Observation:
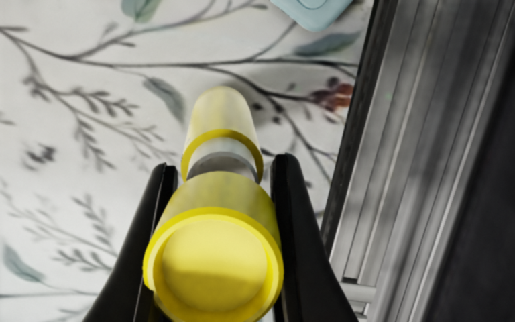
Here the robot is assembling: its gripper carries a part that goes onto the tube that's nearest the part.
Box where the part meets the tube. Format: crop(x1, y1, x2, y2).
crop(110, 80, 350, 320)
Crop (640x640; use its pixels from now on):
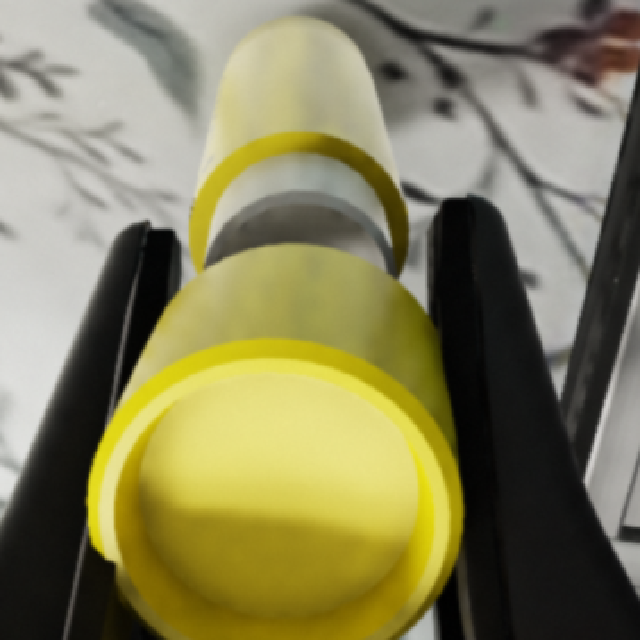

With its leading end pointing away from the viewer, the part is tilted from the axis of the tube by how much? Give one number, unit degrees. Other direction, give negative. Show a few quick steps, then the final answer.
Leading end at (296,391)
20 mm back along its center line: (277,504)
If it were straight, that would be at (296,514)
The difference has a component of 9.2 px toward the viewer
At about 12.78 px/mm, that's 9.2 / 12.78 = 0.7 mm
Its tail end leans asin(0.7 / 20) = 2° that way, so its leading end points away from the viewer
Final answer: +2

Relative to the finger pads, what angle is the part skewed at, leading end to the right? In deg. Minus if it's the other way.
+1

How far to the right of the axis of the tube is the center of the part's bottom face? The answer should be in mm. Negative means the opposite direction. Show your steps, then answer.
Leading end at (296,391), tube at (300,287)
Gap along the axis ≈ 24.4 mm
Pushed straight on, it lands at (295,287)
Its miss has a component of 4.9 px to the left
Scale that way ≈ 10.02 px/mm
Offset = 4.9 / 10.02 = 0.5 mm
Final answer: -0.5

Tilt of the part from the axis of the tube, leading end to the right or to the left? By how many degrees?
Right, 4°

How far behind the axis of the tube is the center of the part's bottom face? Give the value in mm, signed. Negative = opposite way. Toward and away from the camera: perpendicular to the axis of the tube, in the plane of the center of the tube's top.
0.0

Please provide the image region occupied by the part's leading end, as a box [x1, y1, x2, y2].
[141, 244, 449, 529]

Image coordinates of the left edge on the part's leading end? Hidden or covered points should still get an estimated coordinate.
(141,390)

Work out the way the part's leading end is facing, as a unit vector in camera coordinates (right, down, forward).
[0.00, -0.27, 0.96]
